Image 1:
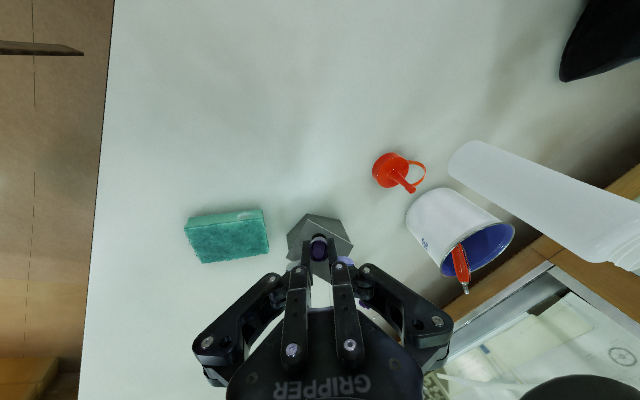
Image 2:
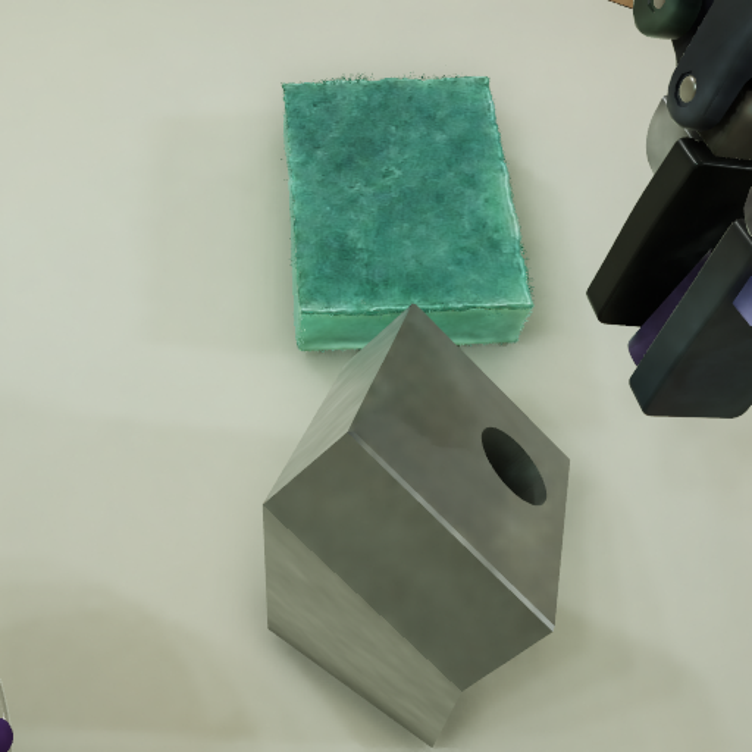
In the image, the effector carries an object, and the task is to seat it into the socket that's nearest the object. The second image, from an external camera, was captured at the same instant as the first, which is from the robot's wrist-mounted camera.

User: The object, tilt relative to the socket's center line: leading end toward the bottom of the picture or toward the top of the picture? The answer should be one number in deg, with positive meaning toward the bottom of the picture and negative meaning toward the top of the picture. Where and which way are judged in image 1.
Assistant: -7
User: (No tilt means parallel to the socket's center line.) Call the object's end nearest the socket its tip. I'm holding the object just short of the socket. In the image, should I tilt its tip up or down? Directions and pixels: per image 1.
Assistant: Down
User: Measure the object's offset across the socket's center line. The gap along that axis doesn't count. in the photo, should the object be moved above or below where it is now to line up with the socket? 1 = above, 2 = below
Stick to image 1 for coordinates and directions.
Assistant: 2
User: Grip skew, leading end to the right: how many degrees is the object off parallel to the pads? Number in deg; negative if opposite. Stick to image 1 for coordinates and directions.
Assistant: 2
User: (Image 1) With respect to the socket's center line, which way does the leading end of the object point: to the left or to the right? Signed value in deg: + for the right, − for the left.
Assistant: 0
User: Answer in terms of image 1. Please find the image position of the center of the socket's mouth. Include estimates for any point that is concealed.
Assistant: x=318, y=241
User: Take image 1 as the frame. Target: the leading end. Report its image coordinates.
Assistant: x=319, y=244
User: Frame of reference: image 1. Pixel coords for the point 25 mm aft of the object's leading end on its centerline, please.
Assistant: x=318, y=252
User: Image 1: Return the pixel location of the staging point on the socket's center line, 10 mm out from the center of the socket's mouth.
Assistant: x=318, y=242
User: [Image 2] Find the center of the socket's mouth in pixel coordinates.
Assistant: x=514, y=465
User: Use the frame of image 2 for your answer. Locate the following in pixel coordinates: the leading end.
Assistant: x=658, y=370
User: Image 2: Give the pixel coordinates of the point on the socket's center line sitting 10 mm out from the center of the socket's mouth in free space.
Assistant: x=552, y=437
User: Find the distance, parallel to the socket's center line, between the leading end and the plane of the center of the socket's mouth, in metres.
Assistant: 0.034 m
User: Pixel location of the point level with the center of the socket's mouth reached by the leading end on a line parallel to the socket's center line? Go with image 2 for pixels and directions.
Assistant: x=520, y=475
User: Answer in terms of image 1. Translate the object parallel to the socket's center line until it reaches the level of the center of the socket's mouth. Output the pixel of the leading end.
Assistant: x=320, y=240
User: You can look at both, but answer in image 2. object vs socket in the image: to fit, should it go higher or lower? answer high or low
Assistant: high
